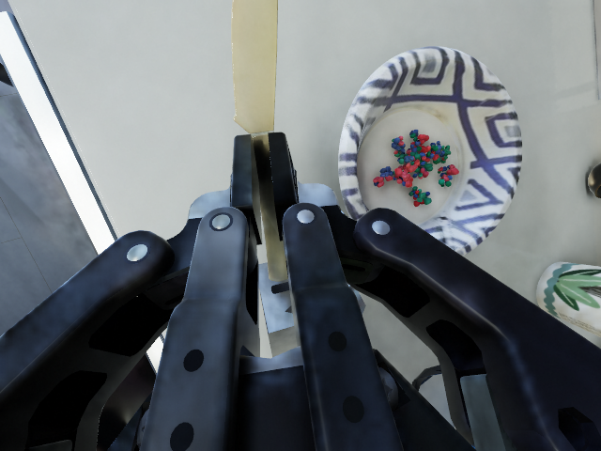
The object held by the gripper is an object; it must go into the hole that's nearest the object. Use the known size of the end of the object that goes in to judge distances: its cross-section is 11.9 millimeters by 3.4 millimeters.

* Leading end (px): (279, 280)
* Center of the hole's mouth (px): (283, 287)
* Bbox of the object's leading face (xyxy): [271, 278, 288, 282]
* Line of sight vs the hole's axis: 33°
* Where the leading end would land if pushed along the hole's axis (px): (279, 283)
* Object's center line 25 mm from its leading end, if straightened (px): (277, 252)

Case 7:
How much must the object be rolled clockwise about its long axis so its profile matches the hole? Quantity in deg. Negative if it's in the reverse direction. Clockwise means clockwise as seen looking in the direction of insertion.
-11

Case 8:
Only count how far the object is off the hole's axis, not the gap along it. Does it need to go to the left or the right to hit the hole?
right

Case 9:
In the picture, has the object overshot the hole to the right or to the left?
It has overshot to the left.

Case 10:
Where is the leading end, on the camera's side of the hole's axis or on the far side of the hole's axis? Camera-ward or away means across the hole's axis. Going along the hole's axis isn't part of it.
Far side

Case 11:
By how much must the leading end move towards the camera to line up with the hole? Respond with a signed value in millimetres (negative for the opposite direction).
2.7

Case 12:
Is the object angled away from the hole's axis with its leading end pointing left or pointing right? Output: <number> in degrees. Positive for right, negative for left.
1

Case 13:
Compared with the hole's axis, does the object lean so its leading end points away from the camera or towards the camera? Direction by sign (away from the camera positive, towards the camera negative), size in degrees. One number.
-9
